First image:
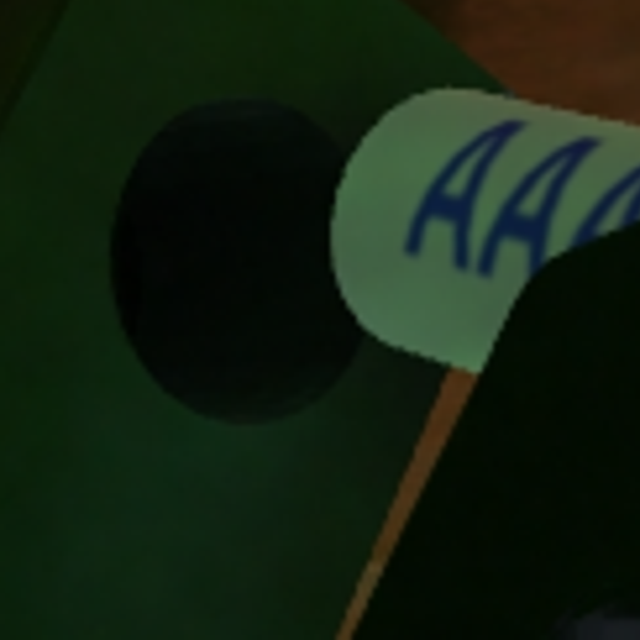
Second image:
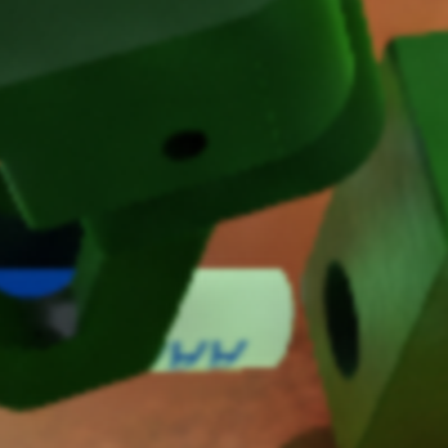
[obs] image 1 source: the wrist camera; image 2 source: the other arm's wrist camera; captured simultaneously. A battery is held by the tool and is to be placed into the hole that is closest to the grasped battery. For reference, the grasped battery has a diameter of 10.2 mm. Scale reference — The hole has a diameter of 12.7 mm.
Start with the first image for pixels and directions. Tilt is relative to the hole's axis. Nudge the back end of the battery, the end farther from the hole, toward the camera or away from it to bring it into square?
Away from it
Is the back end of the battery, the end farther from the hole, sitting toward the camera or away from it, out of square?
Toward the camera
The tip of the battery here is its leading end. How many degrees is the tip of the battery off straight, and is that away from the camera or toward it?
3°, away from the camera
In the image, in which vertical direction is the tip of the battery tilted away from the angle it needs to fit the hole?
Up
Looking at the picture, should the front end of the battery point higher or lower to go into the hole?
lower
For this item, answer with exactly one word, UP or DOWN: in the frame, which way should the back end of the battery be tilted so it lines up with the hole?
UP
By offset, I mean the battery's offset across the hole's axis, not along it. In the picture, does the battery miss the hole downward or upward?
It misses upward in the picture.
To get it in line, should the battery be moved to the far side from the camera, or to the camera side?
To the camera side, 4.7 mm.
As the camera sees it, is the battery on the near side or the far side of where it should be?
the far side
